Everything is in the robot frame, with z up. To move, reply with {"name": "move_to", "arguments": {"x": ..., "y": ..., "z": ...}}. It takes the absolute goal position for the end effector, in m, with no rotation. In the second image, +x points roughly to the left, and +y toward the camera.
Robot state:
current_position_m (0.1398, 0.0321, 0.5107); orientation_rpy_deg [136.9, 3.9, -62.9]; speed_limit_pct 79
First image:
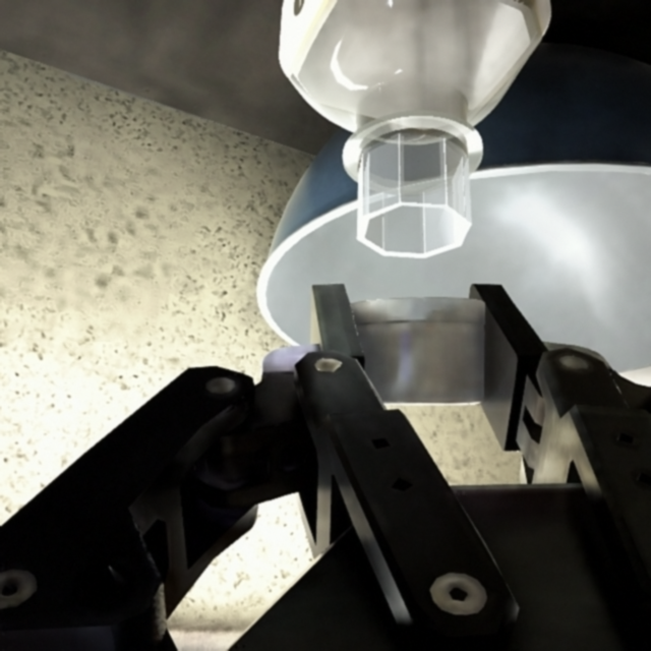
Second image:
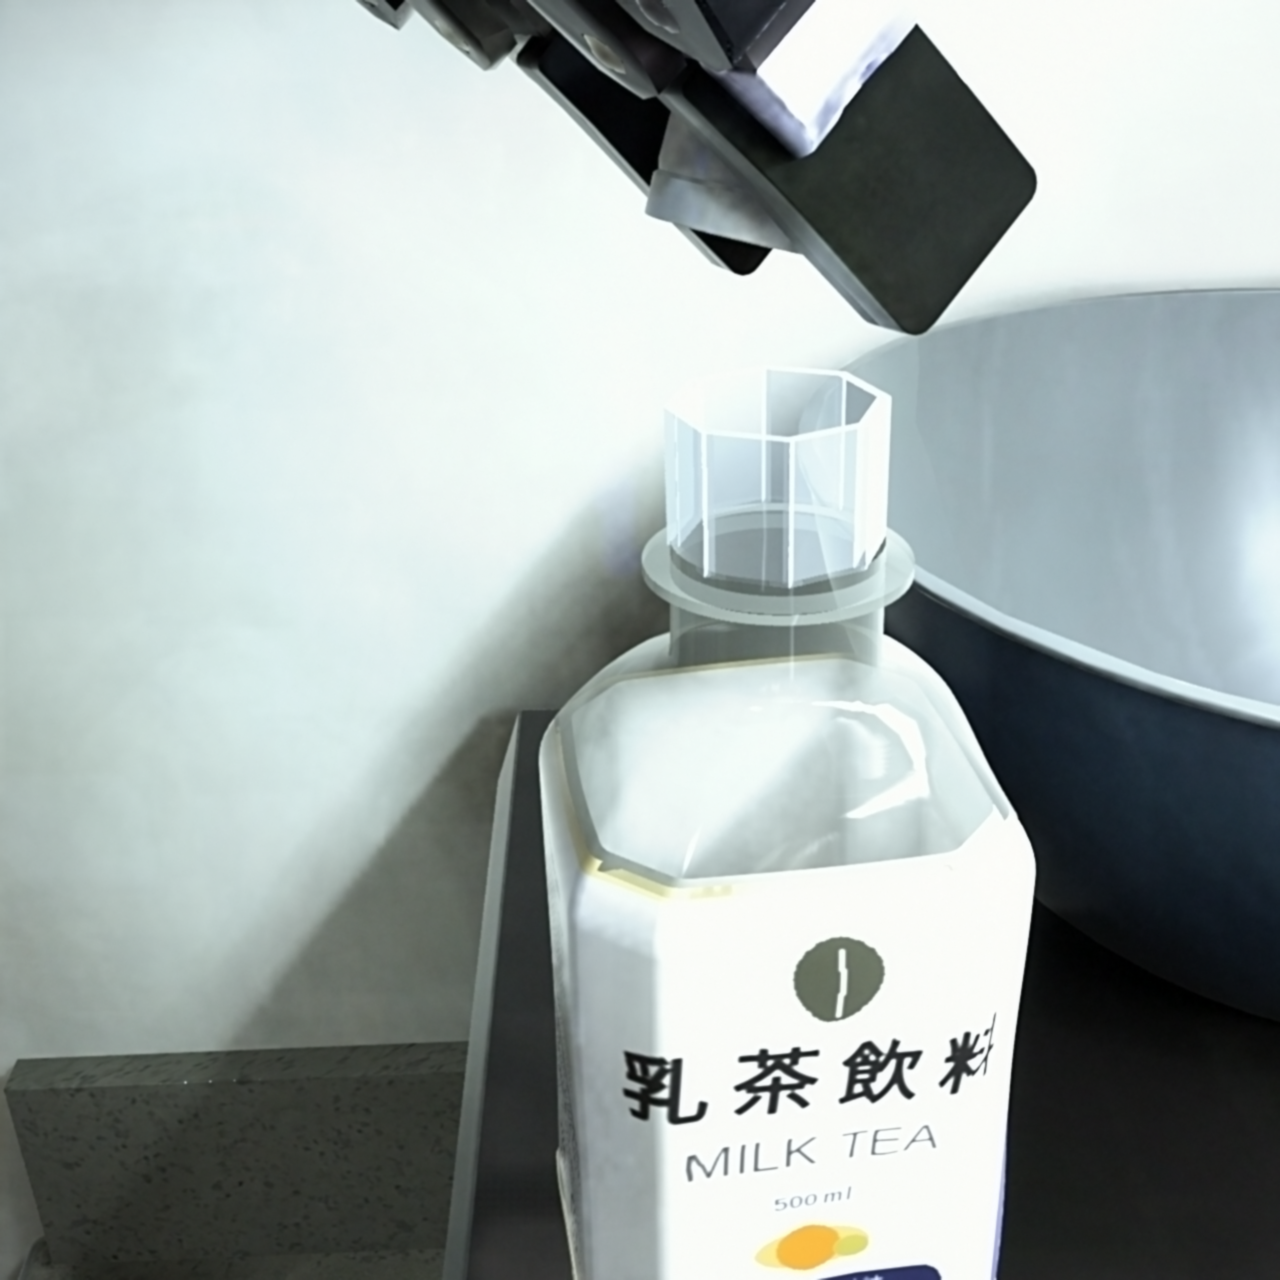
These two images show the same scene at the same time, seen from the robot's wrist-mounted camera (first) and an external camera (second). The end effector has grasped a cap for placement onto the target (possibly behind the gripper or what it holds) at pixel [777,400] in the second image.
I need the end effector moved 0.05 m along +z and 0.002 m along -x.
{"name": "move_to", "arguments": {"x": 0.1378, "y": 0.0321, "z": 0.5607}}
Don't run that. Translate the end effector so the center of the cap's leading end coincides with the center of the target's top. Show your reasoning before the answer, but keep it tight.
Now at (0.1398, 0.0321, 0.5107)
Move by (0.0003, -0.0002, -0.0182)
x: 0.1398 + 0.0003 = 0.1401
y: 0.0321 - 0.0002 = 0.0319
z: 0.5107 - 0.0182 = 0.4925
=> {"name": "move_to", "arguments": {"x": 0.1401, "y": 0.0319, "z": 0.4925}}
